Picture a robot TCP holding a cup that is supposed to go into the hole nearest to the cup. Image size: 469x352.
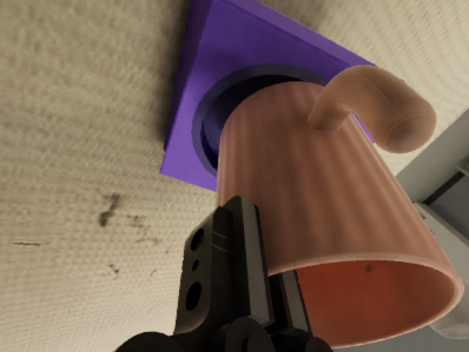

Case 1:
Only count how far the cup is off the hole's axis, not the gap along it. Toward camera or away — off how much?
1.4 mm toward the camera.

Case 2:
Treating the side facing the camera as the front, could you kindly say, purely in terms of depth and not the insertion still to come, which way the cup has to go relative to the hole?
Toward the back

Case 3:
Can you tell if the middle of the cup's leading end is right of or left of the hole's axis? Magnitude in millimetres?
10.2 mm right

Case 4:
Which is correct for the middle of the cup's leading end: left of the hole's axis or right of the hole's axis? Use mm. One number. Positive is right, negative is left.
10.2

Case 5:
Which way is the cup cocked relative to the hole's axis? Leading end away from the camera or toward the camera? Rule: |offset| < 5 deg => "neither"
neither

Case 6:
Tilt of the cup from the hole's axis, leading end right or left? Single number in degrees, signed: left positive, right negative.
5

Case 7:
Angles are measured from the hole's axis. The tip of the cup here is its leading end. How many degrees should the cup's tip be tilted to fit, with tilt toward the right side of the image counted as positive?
5°

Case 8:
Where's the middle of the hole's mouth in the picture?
(267, 142)

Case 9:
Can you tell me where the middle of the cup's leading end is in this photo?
(284, 144)

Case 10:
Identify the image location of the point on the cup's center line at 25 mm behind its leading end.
(291, 173)

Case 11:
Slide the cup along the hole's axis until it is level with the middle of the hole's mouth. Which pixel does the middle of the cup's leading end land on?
(284, 138)

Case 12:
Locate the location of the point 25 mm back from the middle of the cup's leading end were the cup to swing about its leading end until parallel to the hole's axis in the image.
(287, 175)

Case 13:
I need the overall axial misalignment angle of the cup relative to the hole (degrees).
5
